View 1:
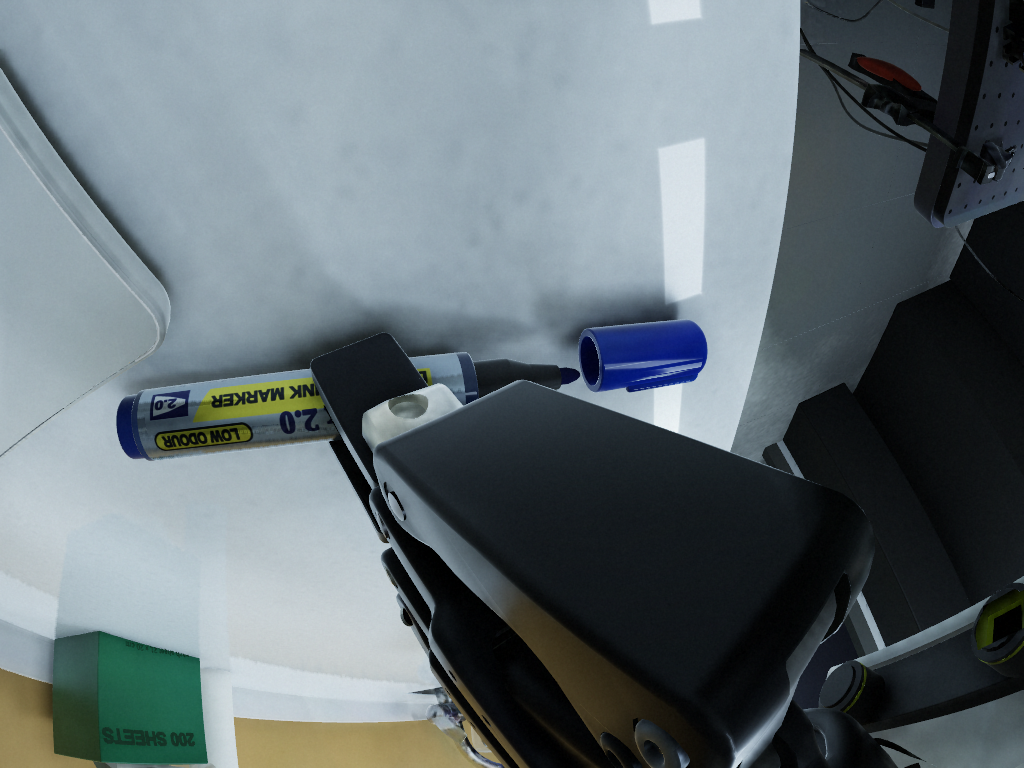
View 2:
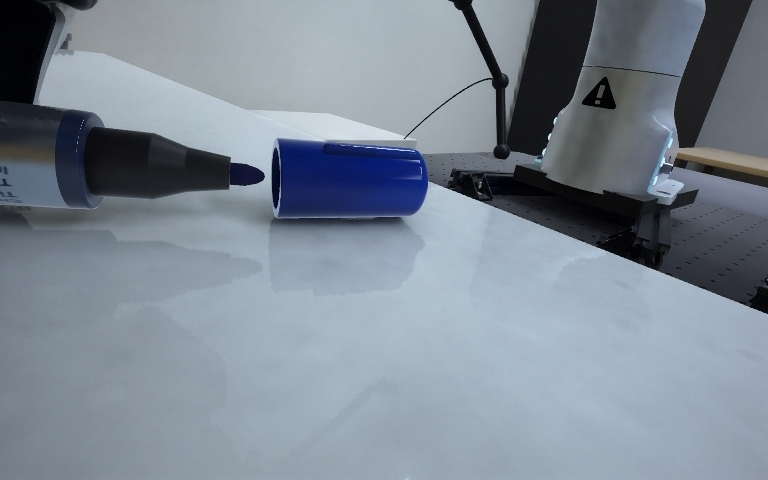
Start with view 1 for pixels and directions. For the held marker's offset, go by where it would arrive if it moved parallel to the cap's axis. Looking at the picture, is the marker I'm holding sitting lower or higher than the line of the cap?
lower
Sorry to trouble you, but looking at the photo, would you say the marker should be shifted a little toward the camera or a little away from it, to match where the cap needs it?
toward
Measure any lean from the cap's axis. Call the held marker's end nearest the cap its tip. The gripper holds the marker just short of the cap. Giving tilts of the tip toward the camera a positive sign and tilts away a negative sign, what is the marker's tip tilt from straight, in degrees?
-4.9°
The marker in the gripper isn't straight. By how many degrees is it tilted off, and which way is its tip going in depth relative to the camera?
4.9°, tip away from the camera
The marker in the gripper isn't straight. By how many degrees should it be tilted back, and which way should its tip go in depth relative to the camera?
4.9°, tip toward the camera
